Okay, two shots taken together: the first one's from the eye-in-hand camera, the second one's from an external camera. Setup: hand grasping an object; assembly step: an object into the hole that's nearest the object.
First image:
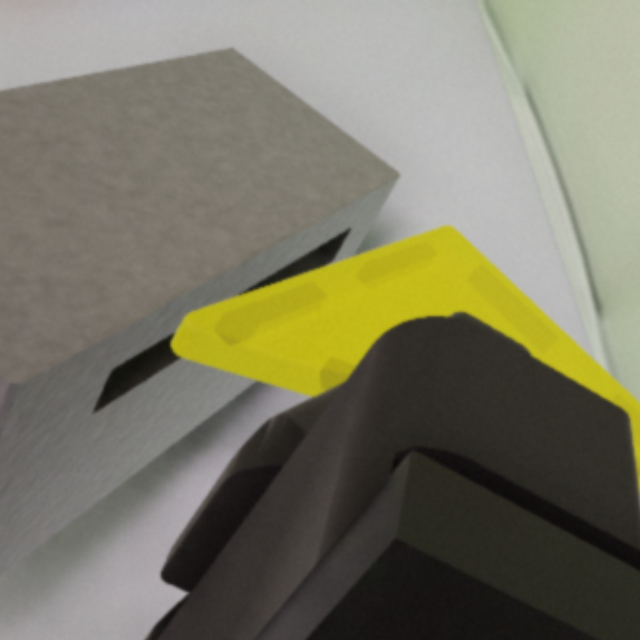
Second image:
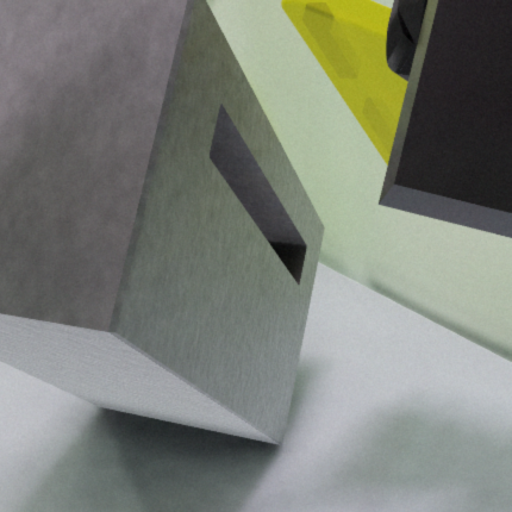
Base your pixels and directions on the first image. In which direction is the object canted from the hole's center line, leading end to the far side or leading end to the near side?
Far side
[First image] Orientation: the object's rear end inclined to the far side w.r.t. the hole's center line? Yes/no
No
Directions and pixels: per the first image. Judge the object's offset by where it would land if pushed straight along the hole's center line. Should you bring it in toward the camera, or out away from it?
Out away from it
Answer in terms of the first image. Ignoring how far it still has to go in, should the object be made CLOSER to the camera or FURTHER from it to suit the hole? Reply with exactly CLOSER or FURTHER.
FURTHER
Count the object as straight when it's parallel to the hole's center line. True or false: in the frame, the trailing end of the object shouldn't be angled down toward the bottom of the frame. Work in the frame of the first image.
True
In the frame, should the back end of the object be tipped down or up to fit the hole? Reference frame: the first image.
up
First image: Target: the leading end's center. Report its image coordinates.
(334, 271)
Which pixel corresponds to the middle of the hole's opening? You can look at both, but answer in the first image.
(245, 303)
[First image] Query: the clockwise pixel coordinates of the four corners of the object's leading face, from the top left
(180, 313), (450, 222), (434, 243), (163, 343)
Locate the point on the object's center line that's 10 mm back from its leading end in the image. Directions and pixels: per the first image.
(378, 314)
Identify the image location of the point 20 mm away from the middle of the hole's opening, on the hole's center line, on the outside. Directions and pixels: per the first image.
(334, 372)
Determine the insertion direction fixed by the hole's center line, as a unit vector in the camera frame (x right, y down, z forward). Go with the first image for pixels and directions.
[-0.79, -0.60, 0.06]
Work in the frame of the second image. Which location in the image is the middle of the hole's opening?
(266, 209)
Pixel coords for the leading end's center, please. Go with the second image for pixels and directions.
(348, 91)
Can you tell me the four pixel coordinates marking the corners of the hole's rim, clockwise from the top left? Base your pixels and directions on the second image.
(220, 102), (307, 246), (299, 286), (208, 156)
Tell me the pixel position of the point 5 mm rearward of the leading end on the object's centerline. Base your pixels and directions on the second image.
(375, 92)
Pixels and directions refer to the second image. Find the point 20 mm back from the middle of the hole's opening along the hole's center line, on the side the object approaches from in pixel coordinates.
(372, 220)
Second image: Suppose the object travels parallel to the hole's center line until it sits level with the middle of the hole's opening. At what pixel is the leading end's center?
(279, 88)
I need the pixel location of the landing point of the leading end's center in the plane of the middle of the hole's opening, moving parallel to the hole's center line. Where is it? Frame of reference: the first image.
(269, 221)
